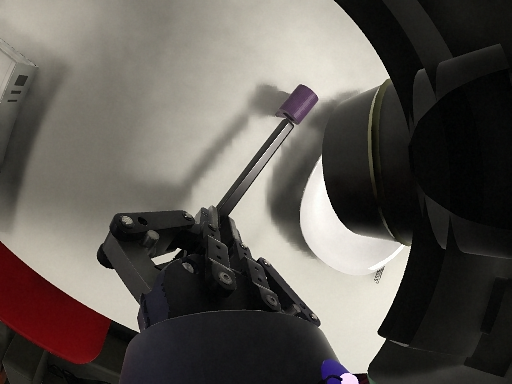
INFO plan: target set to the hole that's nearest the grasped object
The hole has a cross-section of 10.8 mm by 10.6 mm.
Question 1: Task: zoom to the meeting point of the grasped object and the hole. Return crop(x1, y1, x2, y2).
crop(250, 90, 350, 190)
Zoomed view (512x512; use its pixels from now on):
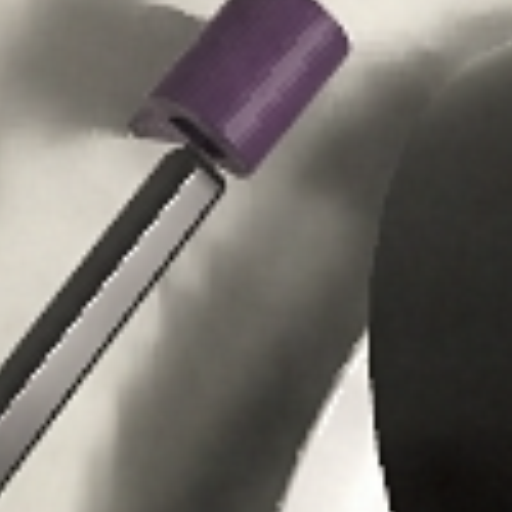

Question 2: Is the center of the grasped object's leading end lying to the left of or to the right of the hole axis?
right

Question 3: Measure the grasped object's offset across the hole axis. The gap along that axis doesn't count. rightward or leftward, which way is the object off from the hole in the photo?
rightward

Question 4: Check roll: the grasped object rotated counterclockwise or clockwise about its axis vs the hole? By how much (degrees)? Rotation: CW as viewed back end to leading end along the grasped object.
Hard to tell from this view: somewhere between 21° clockwise and 19° counterclockwise. A closer look or another angle would help.

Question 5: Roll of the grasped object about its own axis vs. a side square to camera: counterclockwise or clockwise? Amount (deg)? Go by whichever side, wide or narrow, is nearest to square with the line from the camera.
Hard to tell from this view: somewhere between 34° clockwise and 6° counterclockwise. I'd look again from closer, or from another side.

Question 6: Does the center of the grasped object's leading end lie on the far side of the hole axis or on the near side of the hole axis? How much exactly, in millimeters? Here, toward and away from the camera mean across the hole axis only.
Can't tell exactly from this view: probably between 15.0 mm to the near side and 2.0 mm to the far side. A closer look or another angle would help.

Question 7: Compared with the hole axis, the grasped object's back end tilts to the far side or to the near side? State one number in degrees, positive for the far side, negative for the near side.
-3

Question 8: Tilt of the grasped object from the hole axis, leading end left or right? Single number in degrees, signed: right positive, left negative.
-1
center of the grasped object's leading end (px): (205,159)
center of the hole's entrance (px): (197,137)
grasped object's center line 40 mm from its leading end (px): (55,352)
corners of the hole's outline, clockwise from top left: (164,116), (186,116), (232,158), (208,156)
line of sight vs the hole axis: 77°
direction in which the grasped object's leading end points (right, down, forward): [0.61, -0.79, -0.06]
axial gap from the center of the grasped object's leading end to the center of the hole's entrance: 4.1 mm
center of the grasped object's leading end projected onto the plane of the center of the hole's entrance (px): (220,141)
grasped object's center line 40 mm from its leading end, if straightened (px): (51,350)
